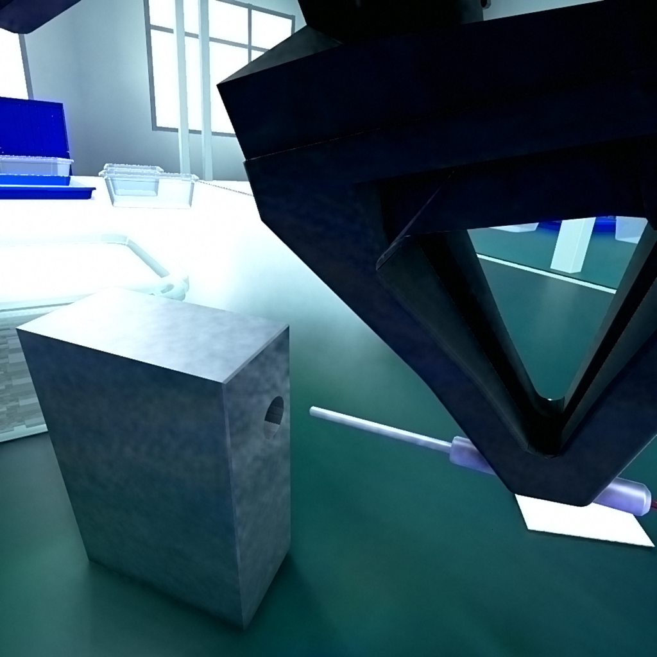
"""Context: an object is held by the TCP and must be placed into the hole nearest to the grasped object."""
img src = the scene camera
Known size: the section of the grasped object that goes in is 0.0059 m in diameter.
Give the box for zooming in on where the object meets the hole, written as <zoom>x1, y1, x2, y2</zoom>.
<zoom>220, 280, 440, 500</zoom>
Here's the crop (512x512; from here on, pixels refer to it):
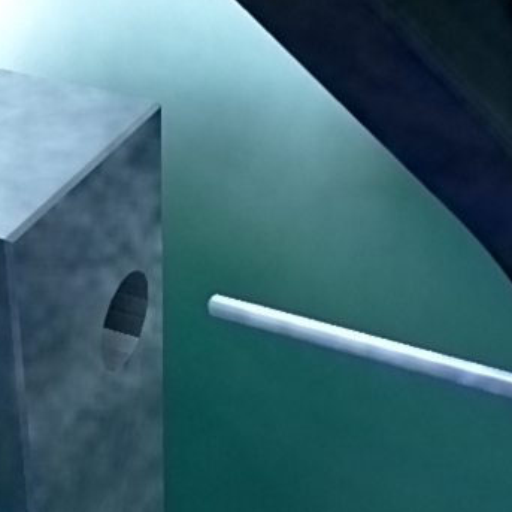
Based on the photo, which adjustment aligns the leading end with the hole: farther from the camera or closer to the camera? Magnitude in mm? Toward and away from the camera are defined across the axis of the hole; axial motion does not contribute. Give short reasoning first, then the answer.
Leading end at (211, 303), hole at (125, 320)
Gap along the axis ≈ 9.8 mm
Pushed straight in, it lands at (131, 282)
Its miss has a component of 4.5 px closer to the camera
Scale that way ≈ 3.3 px/mm
Offset = 4.5 / 3.3 = 1.4 mm
=> 1.4 mm farther
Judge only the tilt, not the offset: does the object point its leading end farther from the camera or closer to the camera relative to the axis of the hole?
farther
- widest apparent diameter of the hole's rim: 105 px
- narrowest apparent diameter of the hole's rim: 38 px
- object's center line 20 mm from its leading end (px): (379, 350)
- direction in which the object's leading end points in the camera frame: [-0.89, -0.16, 0.44]
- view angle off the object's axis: 64°
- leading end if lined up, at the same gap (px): (204, 342)
